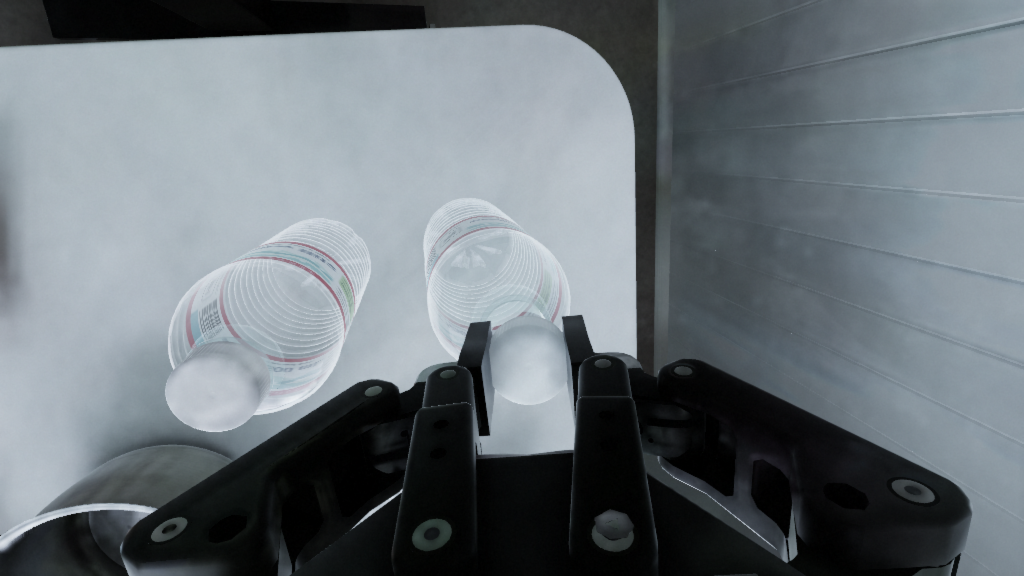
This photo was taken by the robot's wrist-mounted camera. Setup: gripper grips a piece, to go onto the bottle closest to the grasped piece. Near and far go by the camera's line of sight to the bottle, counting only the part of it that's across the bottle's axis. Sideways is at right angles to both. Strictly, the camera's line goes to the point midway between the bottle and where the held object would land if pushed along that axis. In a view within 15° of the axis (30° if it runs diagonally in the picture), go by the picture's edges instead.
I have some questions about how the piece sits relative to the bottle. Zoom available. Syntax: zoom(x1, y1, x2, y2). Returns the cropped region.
zoom(440, 260, 610, 430)
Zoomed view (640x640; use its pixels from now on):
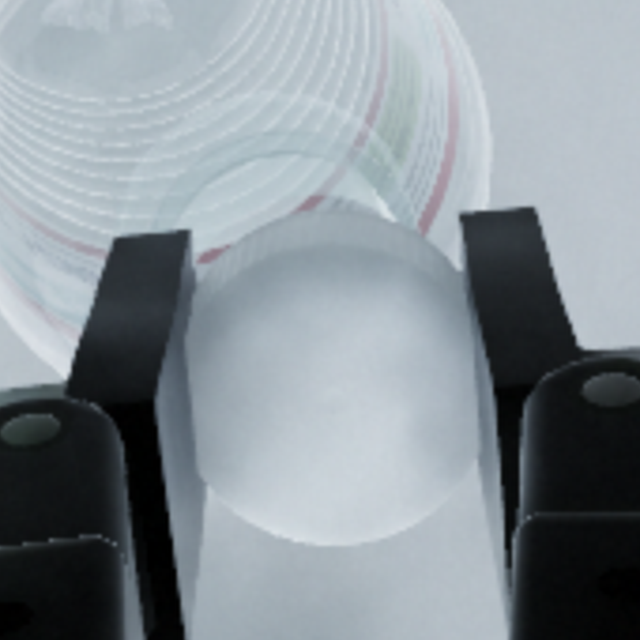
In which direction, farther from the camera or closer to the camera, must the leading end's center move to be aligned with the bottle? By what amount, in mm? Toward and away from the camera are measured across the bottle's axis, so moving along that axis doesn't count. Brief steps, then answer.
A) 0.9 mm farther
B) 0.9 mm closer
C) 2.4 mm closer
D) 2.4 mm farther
Leading end at (333, 356), bottle at (283, 271)
Gap along the axis ≈ 16.1 mm
Pushed straight on, it lands at (296, 289)
Its miss has a component of 21.9 px farther from the camera
Scale that way ≈ 9.25 px/mm
Offset = 21.9 / 9.25 = 2.4 mm
=> C
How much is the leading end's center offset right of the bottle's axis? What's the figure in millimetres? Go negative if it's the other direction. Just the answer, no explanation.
0.3
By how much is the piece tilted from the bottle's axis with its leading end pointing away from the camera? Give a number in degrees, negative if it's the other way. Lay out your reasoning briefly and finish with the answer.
Leading end at (333, 356)
10 mm back along its center line: (333, 395)
If it were straight, that would be at (359, 404)
The difference has a component of 18.8 px closer to the camera
At about 10.45 px/mm, that's 18.8 / 10.45 = 1.8 mm
Its tail end leans asin(1.8 / 10) = 10° that way, so its leading end points farther from the camera
=> 10
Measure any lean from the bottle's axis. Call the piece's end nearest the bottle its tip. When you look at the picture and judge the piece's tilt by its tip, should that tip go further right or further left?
The tip should go further left.
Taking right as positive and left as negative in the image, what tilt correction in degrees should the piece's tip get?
-9°
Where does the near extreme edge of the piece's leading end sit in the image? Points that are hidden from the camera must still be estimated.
(265, 222)
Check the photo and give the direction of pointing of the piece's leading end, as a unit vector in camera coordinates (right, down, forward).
[0.03, -0.19, 0.98]
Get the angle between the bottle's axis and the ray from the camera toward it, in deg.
24°
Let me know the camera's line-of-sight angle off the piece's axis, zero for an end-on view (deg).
19°
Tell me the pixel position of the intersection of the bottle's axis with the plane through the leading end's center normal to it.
(318, 337)
